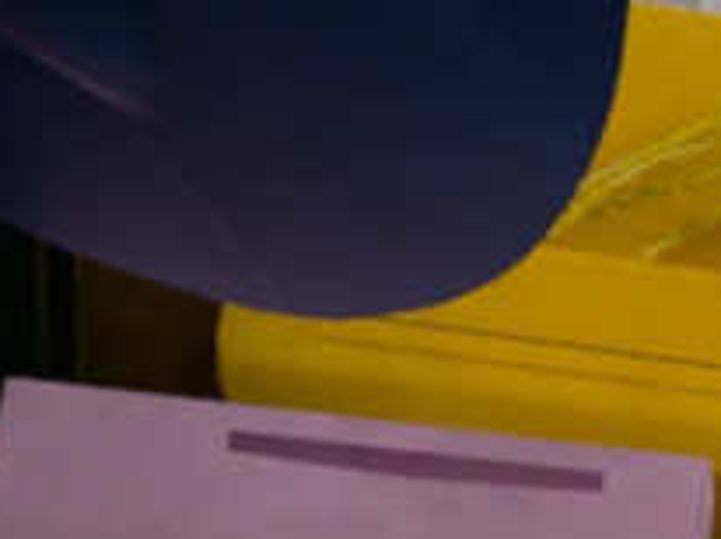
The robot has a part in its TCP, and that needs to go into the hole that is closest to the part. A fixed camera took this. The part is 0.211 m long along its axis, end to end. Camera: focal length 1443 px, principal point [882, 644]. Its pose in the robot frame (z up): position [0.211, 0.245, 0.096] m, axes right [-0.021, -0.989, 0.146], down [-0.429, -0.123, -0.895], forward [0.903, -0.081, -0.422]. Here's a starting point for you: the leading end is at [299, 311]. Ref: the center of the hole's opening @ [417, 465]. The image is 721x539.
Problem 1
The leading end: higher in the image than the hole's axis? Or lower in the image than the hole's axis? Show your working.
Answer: Leading end at [299, 311], hole at [417, 465]
Gap along the axis ≈ 29.8 mm
Pushed straight in, it lands at [391, 422]
Its miss has a component of 42.7 px toward the top of the picture
Scale that way ≈ 9.97 px/mm
Offset = 42.7 / 9.97 = 4.3 mm
So: Higher
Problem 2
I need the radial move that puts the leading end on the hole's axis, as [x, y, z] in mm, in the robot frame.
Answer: [-2.2, -3.0, -3.3]
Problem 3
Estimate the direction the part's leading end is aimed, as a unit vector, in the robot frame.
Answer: [0.81, -0.02, -0.58]
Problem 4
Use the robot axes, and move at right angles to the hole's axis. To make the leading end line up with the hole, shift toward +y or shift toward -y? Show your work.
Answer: Move to the right ≈ 2.6 mm, along [0.06, -0.99, 0.09]
Move toward the bottom of the picture ≈ 4.3 mm, along [-0.55, -0.11, -0.83]
y: 2.6 × -0.99 + 4.3 × -0.11 = -3.0 mm
So: -y
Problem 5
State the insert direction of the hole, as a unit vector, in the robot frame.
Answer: [0.83, 0.00, -0.55]
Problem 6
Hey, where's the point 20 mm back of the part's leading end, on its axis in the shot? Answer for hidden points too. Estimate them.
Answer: [202, 185]
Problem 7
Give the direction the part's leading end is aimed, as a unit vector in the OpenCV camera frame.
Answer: [-0.08, 0.18, 0.98]
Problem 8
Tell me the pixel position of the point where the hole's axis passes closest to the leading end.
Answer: [331, 365]
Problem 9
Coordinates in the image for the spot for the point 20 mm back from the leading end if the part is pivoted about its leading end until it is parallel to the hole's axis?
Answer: [205, 197]
